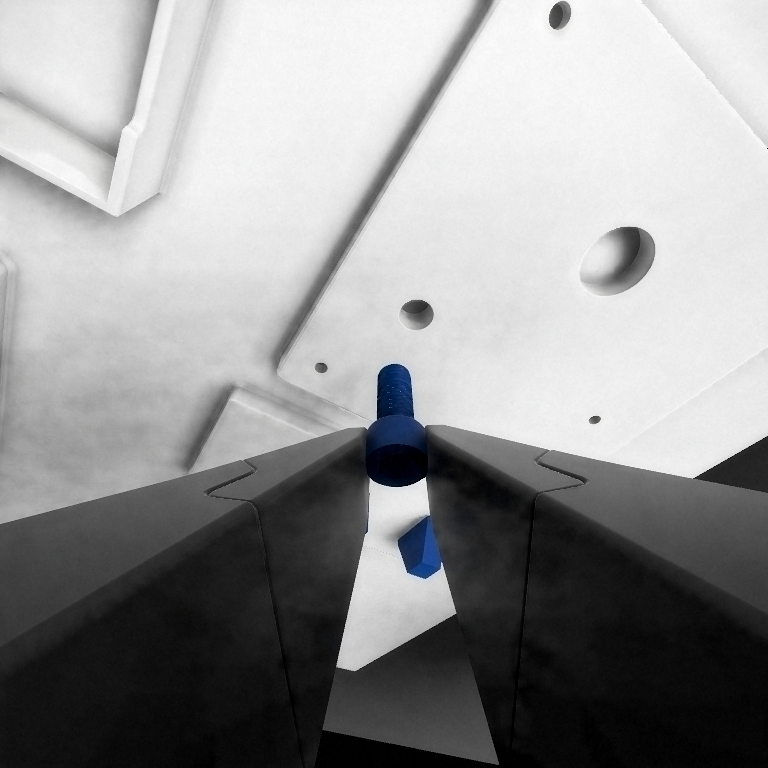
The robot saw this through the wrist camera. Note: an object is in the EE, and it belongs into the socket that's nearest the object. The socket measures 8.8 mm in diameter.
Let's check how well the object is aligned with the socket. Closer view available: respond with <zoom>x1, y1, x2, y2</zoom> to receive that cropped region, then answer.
<zoom>290, 200, 530, 440</zoom>
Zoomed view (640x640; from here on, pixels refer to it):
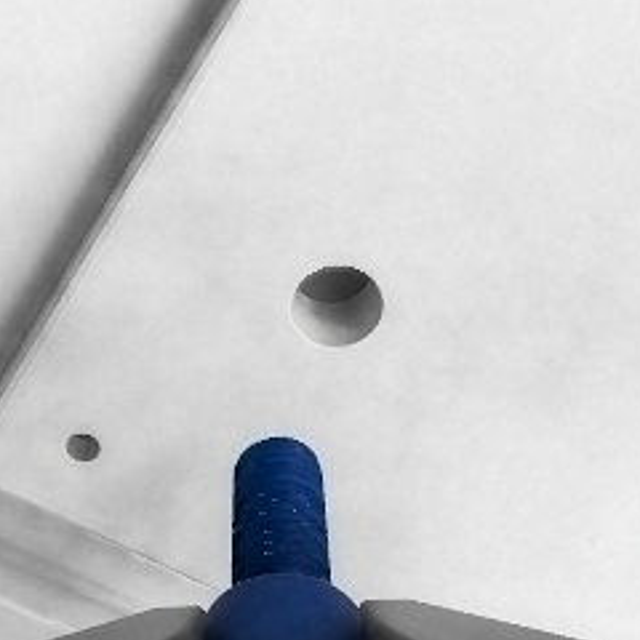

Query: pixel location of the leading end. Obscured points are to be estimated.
(278, 473)

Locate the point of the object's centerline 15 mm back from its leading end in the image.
(281, 586)

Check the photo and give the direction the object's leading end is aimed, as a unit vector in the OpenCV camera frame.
[0.00, -0.62, 0.79]

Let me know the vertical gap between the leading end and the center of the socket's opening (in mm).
17 mm

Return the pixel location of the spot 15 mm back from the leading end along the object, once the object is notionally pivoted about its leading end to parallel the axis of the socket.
(280, 587)

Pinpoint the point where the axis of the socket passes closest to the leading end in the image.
(346, 405)

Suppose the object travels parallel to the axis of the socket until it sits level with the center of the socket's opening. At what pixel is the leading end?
(276, 372)

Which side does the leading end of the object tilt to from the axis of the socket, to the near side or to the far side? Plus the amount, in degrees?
0°

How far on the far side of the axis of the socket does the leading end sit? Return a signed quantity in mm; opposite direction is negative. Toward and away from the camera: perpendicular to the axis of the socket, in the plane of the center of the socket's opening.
7

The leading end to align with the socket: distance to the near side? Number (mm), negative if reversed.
7
